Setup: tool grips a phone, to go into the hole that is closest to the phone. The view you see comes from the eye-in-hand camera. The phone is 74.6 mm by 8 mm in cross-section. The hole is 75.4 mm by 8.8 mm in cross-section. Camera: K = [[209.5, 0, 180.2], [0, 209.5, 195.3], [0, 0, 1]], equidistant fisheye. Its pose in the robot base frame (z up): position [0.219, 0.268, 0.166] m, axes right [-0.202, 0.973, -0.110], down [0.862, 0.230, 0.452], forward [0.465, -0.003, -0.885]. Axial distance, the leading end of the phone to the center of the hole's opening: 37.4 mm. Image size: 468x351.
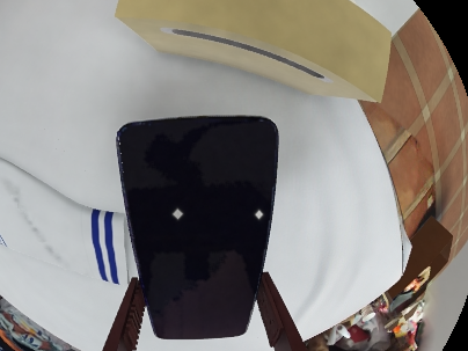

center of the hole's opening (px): (253, 49)
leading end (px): (197, 115)
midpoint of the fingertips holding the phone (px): (200, 289)
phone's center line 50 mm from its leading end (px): (201, 220)
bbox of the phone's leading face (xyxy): [123, 114, 270, 121]
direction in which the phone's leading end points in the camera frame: [-0.06, -0.93, -0.35]
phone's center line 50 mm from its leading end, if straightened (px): (175, 211)
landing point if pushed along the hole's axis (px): (216, 34)
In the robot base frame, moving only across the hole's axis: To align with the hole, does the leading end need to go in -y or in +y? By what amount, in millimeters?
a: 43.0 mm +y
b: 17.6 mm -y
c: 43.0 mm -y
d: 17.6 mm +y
d
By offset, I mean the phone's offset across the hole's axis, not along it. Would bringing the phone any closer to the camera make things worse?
Yes
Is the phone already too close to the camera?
Yes
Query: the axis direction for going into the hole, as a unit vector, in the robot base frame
[-1.00, 0.00, 0.00]
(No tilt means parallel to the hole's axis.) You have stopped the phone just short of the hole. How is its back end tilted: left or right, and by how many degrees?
Right, 16°
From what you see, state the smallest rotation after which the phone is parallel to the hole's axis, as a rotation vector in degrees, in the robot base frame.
[0, 6, -16]
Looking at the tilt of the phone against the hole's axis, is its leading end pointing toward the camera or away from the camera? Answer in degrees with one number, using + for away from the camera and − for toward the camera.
5
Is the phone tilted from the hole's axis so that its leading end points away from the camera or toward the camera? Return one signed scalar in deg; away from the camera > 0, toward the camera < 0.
5
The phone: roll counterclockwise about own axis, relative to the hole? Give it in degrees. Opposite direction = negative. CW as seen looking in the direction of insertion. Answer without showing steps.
-4
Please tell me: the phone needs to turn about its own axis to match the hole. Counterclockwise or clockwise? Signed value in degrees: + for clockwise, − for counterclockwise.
-4
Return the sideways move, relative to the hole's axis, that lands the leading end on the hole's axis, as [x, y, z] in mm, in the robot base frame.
[0.0, 17.6, -7.2]
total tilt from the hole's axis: 17°
